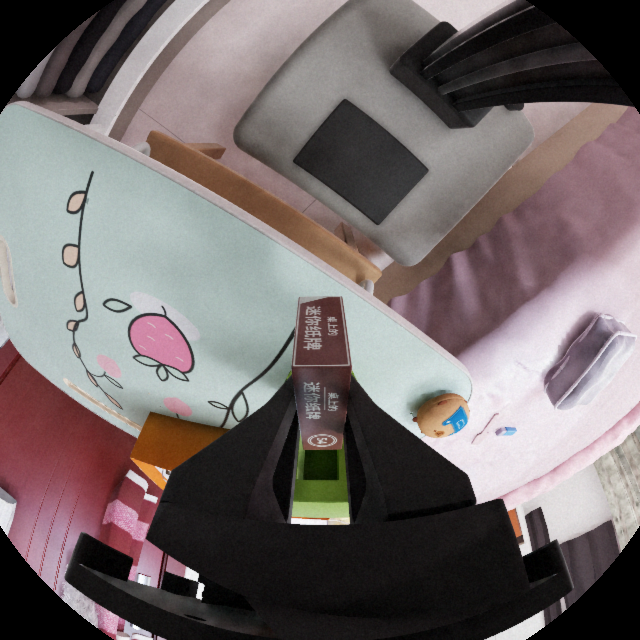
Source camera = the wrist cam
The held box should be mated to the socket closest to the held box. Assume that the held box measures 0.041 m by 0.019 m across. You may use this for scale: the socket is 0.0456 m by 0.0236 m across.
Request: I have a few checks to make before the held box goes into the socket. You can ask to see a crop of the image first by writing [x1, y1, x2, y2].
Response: [190, 280, 470, 560]
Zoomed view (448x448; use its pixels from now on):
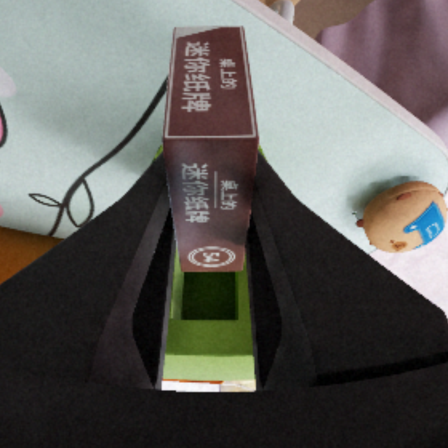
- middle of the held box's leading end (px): [211, 217]
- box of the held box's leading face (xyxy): [180, 169, 242, 272]
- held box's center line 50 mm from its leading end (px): [209, 109]
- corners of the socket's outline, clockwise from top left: [178, 215], [236, 215], [238, 320], [170, 319]
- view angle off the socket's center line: 27°
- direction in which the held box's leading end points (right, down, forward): [0.01, 0.79, 0.61]
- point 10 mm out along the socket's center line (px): [205, 252]
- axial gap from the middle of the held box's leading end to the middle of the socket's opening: 2.6 cm
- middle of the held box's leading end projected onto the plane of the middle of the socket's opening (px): [212, 253]
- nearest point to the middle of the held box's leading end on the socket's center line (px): [203, 229]

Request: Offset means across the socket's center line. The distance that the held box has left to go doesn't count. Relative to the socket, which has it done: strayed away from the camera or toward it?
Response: away

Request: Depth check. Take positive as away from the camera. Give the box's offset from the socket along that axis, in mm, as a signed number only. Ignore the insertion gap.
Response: +5

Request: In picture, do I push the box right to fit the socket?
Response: No

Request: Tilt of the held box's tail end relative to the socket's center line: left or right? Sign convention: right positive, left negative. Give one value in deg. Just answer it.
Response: 1

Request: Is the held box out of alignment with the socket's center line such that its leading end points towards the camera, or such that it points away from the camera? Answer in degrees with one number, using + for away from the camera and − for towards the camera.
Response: 1

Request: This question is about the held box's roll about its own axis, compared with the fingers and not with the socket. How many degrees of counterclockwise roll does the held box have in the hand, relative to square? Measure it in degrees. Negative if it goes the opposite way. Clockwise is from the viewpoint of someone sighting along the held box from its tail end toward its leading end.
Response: 1
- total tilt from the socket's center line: 2°
